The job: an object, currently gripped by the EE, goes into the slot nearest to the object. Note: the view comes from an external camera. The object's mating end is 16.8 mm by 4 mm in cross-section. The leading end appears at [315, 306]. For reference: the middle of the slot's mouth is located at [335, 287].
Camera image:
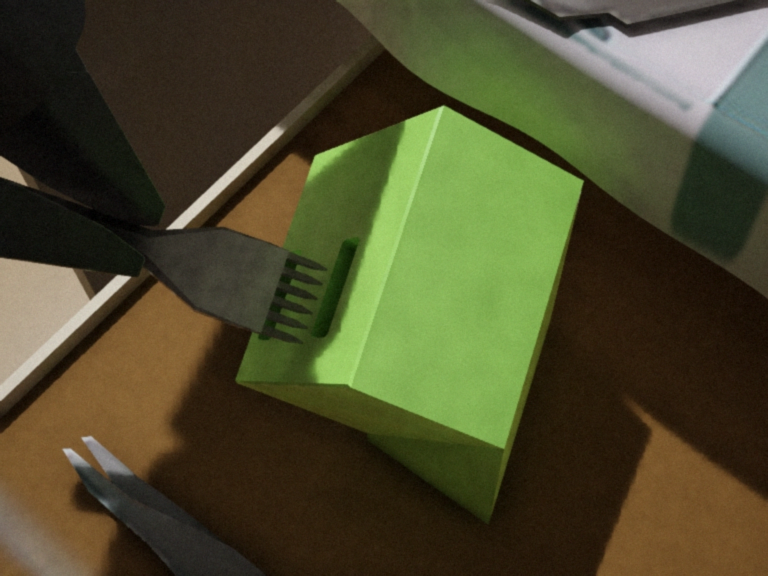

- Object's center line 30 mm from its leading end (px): [162, 253]
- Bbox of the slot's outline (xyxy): [309, 236, 360, 338]
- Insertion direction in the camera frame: [0.83, 0.37, 0.41]
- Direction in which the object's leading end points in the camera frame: [0.94, 0.33, 0.12]
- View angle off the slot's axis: 68°
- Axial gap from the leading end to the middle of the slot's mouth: 2.9 mm
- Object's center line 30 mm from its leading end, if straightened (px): [170, 244]
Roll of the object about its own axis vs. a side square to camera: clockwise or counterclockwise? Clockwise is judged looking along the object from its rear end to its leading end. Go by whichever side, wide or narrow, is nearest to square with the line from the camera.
Counterclockwise
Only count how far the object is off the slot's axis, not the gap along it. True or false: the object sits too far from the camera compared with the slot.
False
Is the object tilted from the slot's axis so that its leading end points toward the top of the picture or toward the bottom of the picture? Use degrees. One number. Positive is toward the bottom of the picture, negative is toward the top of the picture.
-4
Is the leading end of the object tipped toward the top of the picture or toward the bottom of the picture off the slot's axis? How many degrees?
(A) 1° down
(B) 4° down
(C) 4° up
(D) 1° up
C
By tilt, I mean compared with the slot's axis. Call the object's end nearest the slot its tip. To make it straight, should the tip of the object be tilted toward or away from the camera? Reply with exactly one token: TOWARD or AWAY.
AWAY
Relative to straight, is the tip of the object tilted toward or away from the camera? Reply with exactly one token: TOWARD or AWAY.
TOWARD
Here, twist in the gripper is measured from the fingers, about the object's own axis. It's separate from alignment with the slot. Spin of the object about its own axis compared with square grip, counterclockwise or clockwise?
Clockwise
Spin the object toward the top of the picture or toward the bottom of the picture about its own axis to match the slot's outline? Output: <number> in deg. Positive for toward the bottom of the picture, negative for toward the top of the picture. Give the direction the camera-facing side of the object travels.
-3
